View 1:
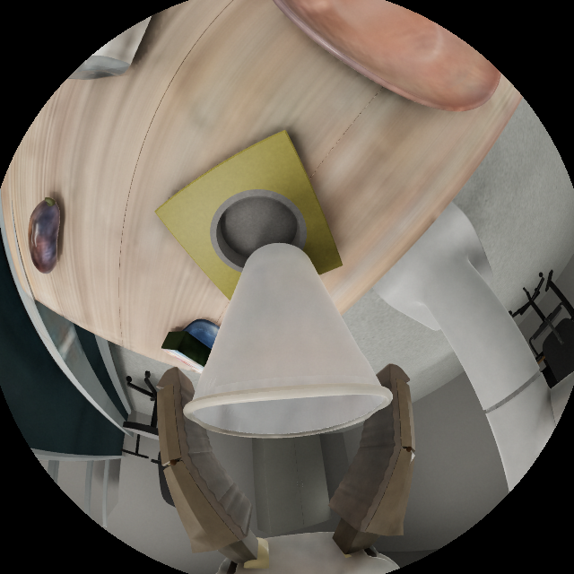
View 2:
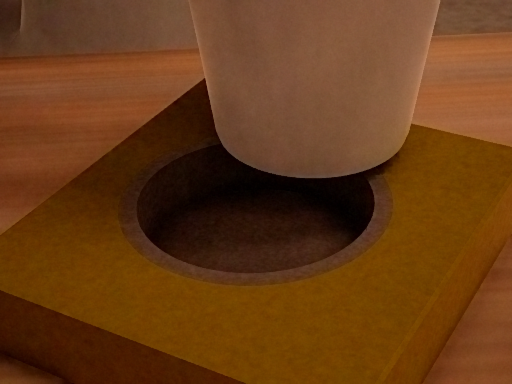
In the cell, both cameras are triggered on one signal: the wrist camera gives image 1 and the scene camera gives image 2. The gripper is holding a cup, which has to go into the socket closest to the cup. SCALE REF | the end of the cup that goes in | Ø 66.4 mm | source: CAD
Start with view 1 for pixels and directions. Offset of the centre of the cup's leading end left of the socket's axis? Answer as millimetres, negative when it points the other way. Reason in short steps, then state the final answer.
Leading end at (278, 272), socket at (258, 236)
Gap along the axis ≈ 5.6 mm
Pushed straight in, it lands at (278, 268)
Its miss has a component of 19.1 px right
Scale that way ≈ 1.15 px/mm
Offset = 19.1 / 1.15 = 16.6 mm
Final answer: -16.6
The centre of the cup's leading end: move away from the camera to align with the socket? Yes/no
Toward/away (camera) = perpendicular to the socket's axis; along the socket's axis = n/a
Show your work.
View 1: leading end at (278, 272), socket at (258, 236)
View 2: leading end at (312, 127), socket at (255, 199)
Let g be the gap along the axis, d the offset away from view 1's camera, and s the offset to the right in view 1
s ≈ 16.6 mm
In view 1 it looks 30.4 mm out along the axis: 0.46 g + 0.88 d - 0.09 s = 30.4
In view 2 it looks 22.3 mm out along the axis: 0.83 g + 0.3 d + 0.47 s = 22.3
Solving: g = 5.4 mm, d = 33.4 mm
Final answer: no
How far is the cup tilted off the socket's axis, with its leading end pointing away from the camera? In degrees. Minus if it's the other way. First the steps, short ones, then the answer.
Leading end at (278, 272)
50 mm back along its center line: (281, 314)
If it were straight, that would be at (282, 313)
The difference has a component of 0.4 px away from the camera
At about 0.91 px/mm, that's 0.4 / 0.91 = 0.4 mm
Its tail end leans asin(0.4 / 50) = 0° that way
Final answer: 0
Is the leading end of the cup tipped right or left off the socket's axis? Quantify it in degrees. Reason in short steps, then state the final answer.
Leading end at (278, 272)
50 mm back along its center line: (281, 314)
If it were straight, that would be at (282, 313)
The difference has a component of 0.8 px left
At about 1.38 px/mm, that's 0.8 / 1.38 = 0.6 mm
Its tail end leans asin(0.6 / 50) = 1° that way, so its leading end points right
Final answer: right, 1°
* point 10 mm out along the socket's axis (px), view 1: (257, 242)
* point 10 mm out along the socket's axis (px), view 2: (254, 171)
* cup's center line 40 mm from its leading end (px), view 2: (313, 10)
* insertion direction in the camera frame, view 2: [0.03, 0.84, 0.55]
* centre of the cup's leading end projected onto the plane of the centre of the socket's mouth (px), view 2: (312, 142)
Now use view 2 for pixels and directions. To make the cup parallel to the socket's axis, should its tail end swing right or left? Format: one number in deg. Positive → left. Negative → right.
1
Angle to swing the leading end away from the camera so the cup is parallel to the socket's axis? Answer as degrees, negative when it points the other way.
0
